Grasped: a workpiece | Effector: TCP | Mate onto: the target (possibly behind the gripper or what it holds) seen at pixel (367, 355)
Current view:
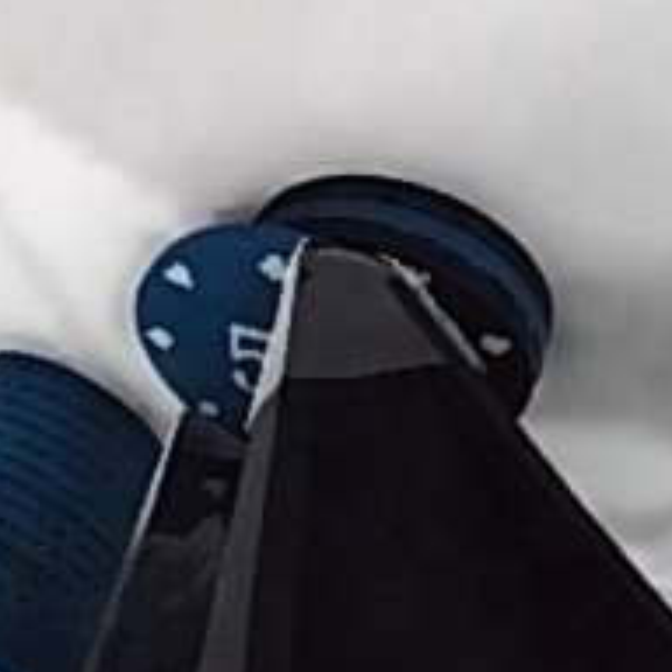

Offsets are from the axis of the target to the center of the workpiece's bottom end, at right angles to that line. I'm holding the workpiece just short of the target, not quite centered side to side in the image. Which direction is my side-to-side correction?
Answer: Rightward.
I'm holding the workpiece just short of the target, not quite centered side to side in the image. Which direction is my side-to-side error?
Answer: Leftward.
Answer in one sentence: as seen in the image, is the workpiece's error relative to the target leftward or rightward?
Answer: Its error is leftward.
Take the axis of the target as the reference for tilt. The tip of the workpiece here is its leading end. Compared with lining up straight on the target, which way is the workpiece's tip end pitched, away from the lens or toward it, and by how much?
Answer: Away from the lens, 3°
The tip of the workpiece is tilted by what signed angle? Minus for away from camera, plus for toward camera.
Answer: -3°
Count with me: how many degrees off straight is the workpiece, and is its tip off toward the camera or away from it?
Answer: 3 degrees, away from the camera.
